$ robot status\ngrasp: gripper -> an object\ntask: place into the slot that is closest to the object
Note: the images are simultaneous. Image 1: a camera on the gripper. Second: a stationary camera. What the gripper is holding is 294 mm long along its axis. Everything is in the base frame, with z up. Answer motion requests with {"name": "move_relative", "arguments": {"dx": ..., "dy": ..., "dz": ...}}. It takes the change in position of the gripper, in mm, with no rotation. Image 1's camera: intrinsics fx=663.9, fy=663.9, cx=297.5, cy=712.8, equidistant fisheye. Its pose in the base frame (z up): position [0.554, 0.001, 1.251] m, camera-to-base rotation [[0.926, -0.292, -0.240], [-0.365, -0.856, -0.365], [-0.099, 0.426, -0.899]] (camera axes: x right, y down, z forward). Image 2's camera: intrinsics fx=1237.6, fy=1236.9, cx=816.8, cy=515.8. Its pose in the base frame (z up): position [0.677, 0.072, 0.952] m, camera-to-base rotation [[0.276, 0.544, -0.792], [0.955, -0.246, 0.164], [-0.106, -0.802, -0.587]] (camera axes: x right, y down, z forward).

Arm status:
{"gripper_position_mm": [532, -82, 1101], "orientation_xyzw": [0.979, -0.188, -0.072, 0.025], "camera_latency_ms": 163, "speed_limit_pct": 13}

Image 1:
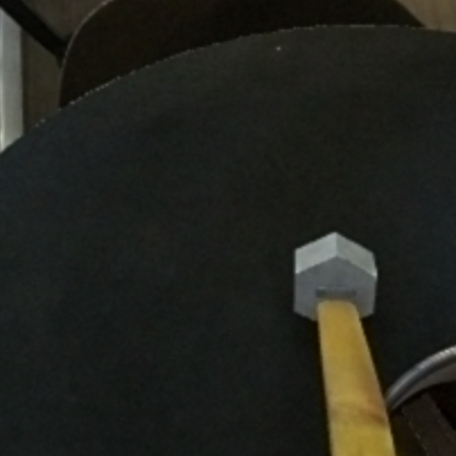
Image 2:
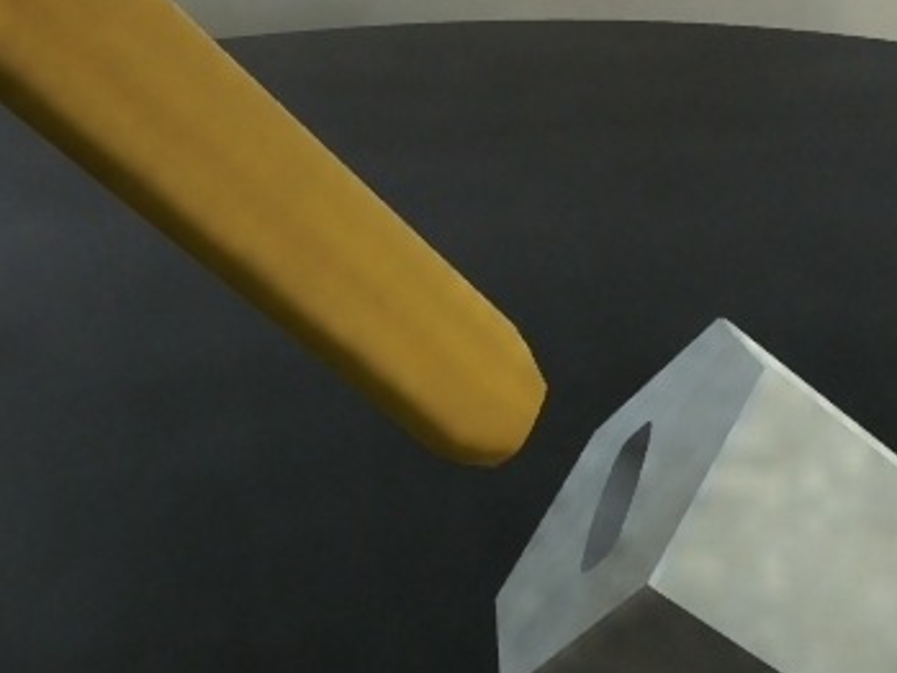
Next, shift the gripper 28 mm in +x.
{"name": "move_relative", "arguments": {"dx": 28, "dy": 0, "dz": 0}}
